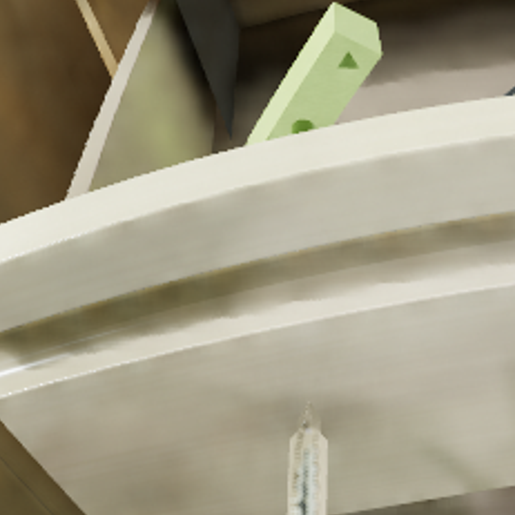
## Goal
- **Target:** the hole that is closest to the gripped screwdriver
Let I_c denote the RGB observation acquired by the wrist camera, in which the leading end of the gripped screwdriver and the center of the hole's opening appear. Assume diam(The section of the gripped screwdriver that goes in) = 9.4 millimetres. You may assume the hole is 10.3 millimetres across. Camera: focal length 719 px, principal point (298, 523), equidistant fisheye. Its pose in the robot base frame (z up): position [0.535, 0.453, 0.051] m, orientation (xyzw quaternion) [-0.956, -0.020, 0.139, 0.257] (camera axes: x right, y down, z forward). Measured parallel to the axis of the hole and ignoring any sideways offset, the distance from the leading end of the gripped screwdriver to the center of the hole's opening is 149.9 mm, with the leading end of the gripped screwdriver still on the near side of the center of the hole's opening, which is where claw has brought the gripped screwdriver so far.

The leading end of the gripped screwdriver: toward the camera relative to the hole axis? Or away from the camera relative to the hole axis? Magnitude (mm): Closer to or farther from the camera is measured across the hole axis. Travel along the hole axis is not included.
0.4 mm toward
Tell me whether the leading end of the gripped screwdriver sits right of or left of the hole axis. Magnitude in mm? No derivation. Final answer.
5.1 mm right
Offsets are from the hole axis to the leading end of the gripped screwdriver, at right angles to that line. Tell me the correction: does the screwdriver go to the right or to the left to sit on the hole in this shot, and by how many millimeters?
To the left, 5.1 millimeters
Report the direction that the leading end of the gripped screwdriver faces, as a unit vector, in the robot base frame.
[-0.06, 0.99, 0.11]
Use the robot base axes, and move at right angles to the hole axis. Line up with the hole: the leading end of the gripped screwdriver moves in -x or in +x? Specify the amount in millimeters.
5.0 mm -x
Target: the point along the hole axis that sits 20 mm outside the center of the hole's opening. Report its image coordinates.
(302, 153)
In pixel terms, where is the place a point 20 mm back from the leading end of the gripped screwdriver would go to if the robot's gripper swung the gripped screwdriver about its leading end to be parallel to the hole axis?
(307, 465)
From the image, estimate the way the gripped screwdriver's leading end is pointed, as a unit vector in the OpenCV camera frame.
[0.03, -0.91, 0.41]
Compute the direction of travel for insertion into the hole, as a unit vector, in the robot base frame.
[-0.09, 1.00, 0.00]
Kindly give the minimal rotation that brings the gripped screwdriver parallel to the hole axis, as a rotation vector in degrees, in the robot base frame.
[-6, -1, 2]
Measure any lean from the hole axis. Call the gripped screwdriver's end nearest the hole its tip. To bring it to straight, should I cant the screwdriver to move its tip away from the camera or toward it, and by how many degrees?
Tip away from the camera, 7°
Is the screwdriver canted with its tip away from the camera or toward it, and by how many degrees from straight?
Tip toward the camera, 7°
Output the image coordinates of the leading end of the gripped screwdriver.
(309, 403)
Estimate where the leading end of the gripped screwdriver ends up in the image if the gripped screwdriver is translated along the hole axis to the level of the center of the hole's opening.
(315, 129)
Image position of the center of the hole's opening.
(303, 129)
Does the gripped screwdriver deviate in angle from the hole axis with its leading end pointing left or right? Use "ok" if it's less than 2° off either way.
ok
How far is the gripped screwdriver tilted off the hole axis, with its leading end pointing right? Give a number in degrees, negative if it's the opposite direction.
0
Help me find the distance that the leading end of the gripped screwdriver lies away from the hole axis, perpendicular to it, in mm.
5.1
